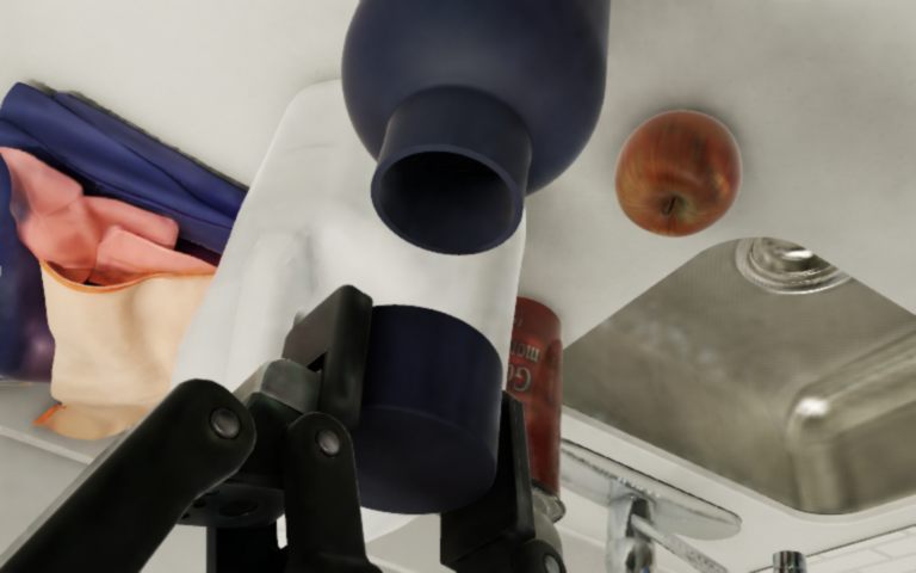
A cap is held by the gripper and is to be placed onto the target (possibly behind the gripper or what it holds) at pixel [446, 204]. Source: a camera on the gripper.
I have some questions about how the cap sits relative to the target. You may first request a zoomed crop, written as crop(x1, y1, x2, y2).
crop(180, 60, 650, 530)
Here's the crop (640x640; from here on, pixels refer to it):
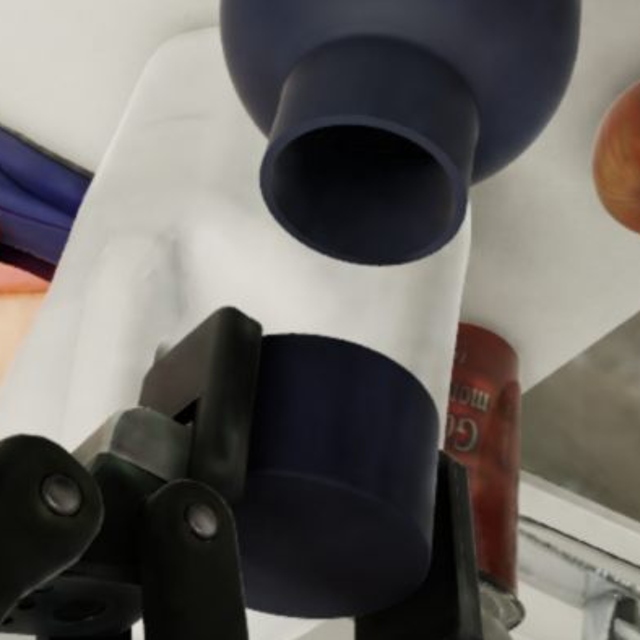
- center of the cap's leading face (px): (313, 415)
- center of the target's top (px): (362, 196)
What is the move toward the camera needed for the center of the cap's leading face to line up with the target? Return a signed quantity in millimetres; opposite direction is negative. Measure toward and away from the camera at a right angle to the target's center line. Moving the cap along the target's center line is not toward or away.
18
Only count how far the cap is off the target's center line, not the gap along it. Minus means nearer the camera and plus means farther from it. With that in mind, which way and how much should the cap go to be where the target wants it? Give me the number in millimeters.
-18 mm
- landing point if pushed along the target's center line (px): (347, 262)
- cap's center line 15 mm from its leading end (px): (299, 490)
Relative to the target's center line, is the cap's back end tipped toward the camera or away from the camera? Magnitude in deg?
5° toward
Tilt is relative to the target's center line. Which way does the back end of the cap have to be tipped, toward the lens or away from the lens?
Away from the lens
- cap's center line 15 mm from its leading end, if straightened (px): (295, 494)
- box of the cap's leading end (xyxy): [186, 329, 440, 487]
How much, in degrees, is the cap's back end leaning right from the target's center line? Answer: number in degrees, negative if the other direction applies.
2
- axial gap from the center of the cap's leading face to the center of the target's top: 34 mm
